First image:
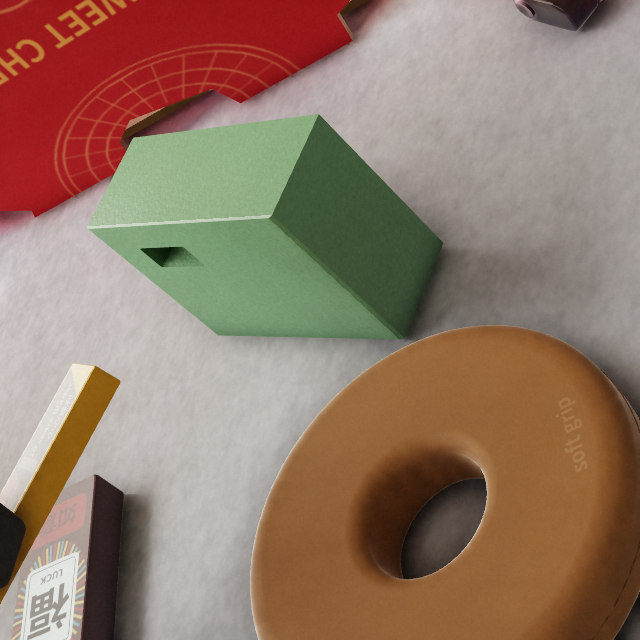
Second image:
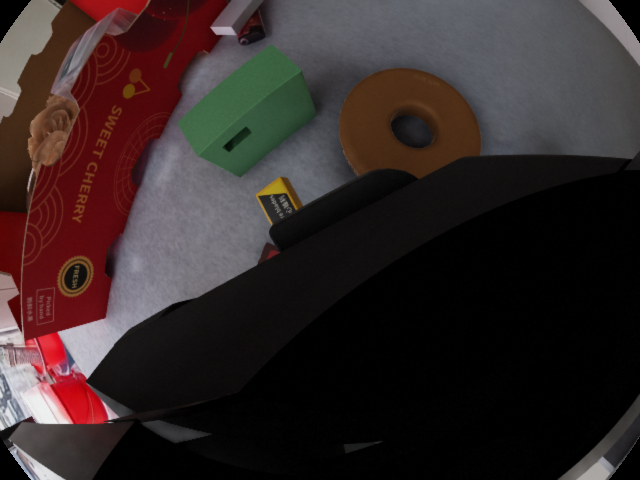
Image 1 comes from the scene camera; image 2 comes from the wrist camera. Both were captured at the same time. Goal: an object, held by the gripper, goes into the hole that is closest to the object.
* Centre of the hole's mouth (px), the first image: [171, 257]
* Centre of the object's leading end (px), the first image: [97, 371]
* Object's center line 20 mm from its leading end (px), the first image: [53, 450]
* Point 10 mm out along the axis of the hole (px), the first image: [154, 293]
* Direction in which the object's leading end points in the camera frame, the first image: [0.44, -0.87, 0.23]
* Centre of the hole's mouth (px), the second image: [237, 139]
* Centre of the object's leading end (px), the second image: [271, 185]
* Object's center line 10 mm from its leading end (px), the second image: [281, 204]
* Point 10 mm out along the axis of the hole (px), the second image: [247, 152]
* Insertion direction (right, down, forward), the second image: [-0.61, -0.79, 0.08]
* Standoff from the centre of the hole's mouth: 34 mm
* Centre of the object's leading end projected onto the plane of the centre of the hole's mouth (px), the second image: [233, 135]
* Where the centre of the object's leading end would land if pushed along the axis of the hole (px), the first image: [159, 245]
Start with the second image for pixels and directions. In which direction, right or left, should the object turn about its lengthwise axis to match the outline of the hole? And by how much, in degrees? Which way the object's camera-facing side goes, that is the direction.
14.3° right
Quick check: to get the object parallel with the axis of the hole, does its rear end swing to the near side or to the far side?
Near side
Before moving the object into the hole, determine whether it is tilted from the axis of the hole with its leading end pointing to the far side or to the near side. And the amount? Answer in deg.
4.2° to the near side
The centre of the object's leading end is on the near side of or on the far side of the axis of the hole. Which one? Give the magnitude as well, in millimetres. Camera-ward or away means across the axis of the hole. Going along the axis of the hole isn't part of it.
5 mm to the near side
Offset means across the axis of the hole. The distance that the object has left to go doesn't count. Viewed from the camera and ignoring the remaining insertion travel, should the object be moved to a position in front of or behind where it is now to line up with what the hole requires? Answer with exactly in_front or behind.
behind
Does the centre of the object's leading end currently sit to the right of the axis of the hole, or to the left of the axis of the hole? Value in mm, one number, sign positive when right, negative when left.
0
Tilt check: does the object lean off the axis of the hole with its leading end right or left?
Right
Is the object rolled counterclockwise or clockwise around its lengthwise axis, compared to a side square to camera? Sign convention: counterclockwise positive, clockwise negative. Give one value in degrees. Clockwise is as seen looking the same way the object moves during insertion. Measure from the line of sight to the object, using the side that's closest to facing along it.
24.8
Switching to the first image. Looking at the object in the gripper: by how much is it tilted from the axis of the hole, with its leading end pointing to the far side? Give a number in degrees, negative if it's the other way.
-9.0
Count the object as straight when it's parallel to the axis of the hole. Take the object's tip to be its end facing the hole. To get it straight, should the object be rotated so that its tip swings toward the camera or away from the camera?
Away from the camera
